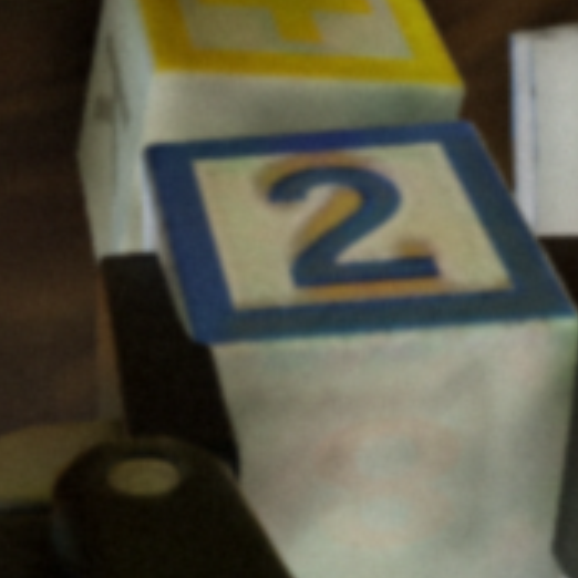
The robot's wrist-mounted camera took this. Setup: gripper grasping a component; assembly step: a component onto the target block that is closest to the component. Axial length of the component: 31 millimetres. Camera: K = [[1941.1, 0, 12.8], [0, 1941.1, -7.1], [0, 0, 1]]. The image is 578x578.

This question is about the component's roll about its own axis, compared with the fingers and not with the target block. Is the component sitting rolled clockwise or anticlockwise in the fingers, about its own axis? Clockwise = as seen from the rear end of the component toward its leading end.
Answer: anticlockwise
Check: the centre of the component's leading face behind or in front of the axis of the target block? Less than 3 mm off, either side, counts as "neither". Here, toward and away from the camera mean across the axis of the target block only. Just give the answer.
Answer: neither
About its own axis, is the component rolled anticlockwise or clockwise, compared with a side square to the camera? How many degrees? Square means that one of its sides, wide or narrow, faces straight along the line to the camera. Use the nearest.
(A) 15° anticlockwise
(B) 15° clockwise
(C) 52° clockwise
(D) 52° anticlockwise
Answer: B
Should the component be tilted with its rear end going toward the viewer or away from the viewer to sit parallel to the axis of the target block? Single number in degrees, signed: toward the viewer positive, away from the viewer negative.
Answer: -5
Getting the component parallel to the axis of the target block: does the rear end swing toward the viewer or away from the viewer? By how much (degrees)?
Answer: away, 5°
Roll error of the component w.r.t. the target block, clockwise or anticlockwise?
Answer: anticlockwise
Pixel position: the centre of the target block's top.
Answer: (282, 209)
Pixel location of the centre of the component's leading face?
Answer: (306, 267)
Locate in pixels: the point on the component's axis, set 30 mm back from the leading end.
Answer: (378, 486)
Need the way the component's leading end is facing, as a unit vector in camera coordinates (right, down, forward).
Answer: [-0.05, -0.44, 0.90]
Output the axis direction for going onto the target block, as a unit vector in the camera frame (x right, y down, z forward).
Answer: [-0.08, -0.51, 0.85]
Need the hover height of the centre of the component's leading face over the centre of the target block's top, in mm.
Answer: 6 mm
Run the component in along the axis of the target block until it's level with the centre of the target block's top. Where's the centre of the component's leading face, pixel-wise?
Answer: (292, 225)
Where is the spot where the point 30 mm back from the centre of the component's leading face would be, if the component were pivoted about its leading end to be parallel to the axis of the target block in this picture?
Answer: (387, 509)
